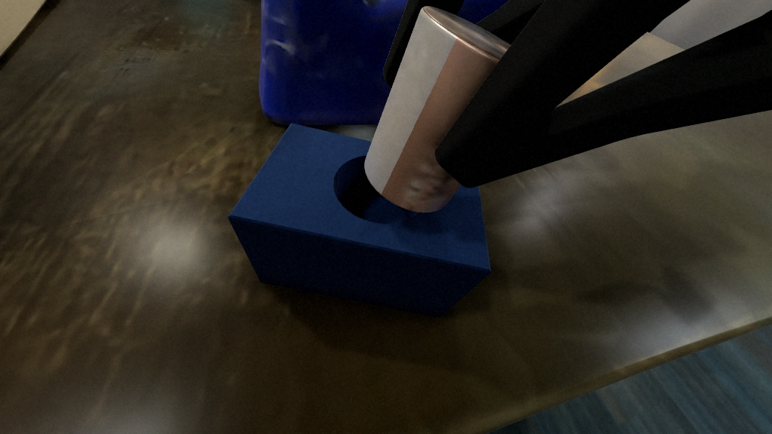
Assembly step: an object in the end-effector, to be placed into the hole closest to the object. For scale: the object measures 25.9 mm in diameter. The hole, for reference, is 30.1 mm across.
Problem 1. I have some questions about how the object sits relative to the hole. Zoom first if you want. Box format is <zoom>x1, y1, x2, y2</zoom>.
<zoom>190, 0, 580, 390</zoom>
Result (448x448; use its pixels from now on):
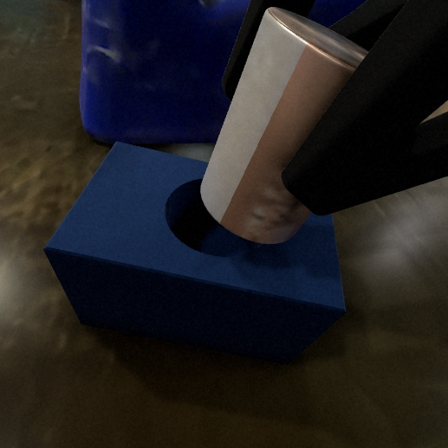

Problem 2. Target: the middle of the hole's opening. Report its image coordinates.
(219, 213)

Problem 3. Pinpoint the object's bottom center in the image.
(250, 204)

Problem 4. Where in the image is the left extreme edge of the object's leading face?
(201, 183)

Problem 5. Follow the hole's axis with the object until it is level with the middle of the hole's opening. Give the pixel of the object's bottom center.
(241, 230)

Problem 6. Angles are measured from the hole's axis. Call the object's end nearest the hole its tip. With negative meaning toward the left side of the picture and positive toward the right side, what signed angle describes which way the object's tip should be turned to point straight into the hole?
+9.3°

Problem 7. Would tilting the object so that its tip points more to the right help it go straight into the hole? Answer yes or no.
yes

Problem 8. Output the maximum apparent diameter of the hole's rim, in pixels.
108

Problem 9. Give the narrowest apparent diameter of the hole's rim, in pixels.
76

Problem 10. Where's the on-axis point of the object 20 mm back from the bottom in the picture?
(291, 131)

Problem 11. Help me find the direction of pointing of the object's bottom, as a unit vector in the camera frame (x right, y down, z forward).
[-0.35, 0.63, 0.70]

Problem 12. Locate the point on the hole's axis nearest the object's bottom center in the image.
(225, 186)

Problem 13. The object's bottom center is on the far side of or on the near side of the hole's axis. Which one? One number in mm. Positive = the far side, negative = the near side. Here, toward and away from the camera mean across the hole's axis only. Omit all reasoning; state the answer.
-4.2

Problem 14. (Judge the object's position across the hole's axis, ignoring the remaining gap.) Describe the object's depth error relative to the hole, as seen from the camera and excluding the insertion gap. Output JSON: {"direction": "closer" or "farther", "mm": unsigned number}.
{"direction": "closer", "mm": 4.2}

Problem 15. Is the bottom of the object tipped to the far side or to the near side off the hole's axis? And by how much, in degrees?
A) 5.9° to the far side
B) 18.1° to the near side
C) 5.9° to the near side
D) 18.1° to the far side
C

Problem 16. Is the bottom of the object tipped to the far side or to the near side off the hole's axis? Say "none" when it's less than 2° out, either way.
near side
